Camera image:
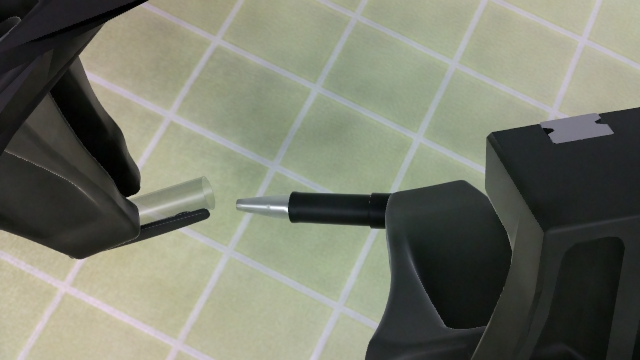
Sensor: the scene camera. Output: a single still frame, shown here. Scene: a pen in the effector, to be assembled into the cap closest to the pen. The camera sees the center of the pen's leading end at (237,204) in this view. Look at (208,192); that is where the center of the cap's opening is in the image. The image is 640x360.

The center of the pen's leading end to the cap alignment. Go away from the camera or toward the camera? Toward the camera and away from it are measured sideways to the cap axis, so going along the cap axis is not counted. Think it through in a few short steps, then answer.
Leading end at (237,204), cap at (208,192)
Gap along the axis ≈ 7.6 mm
Pushed straight in, it lands at (211,212)
Its miss has a component of 3.1 px toward the camera
Scale that way ≈ 1.01 px/mm
Offset = 3.1 / 1.01 = 3.1 mm
Final answer: away
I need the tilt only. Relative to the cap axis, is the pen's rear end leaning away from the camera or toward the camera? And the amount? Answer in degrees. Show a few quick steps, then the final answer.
If it were straight, the pen would be seen about 76° from end-on
It's seen about 70° from end-on
Its rear end leans 76 - 70 = 6° toward the camera, so its leading end points away from the camera
Final answer: toward, 6°
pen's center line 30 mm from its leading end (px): (346,209)
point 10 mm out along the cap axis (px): (242,182)
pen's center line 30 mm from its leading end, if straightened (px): (343,173)
